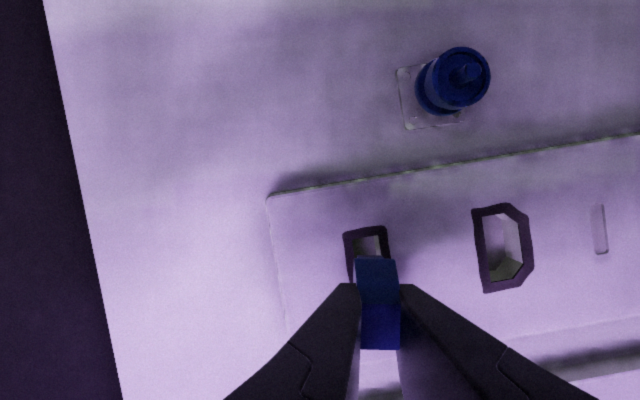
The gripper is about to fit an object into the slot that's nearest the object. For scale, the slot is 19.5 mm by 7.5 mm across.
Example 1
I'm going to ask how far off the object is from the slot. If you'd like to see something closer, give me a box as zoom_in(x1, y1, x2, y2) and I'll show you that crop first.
zoom_in(290, 190, 470, 370)
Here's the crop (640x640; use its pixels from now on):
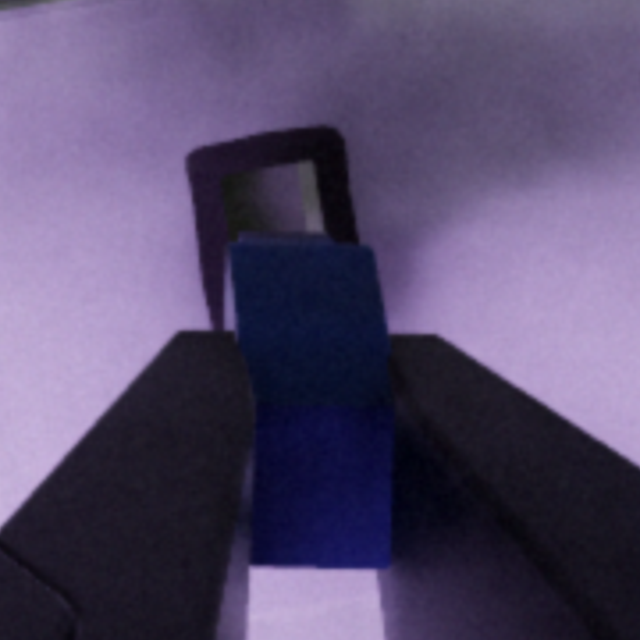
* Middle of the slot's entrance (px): [286, 292]
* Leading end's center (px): [281, 356]
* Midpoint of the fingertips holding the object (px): [284, 411]
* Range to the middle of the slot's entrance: 13.1 cm
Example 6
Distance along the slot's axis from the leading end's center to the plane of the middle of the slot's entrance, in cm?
Hard to tell from nearly end-on: roughly 0.20 to 1.60 cm. A side view would help.
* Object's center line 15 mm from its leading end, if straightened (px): [315, 416]
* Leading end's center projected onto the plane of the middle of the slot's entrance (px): [271, 338]
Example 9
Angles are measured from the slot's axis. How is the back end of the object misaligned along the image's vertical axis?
Tilted down
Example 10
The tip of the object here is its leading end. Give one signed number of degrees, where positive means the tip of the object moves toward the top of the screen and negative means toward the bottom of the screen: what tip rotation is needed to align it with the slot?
-2
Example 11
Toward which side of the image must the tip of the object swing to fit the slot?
Left
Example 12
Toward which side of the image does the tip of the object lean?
Right
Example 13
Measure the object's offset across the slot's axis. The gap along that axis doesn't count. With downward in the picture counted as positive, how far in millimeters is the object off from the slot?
+3.6 mm
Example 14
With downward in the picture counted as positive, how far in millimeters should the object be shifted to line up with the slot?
-3.6 mm
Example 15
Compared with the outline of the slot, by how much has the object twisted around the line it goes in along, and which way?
Clockwise, 10°.
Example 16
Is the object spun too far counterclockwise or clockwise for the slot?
Clockwise
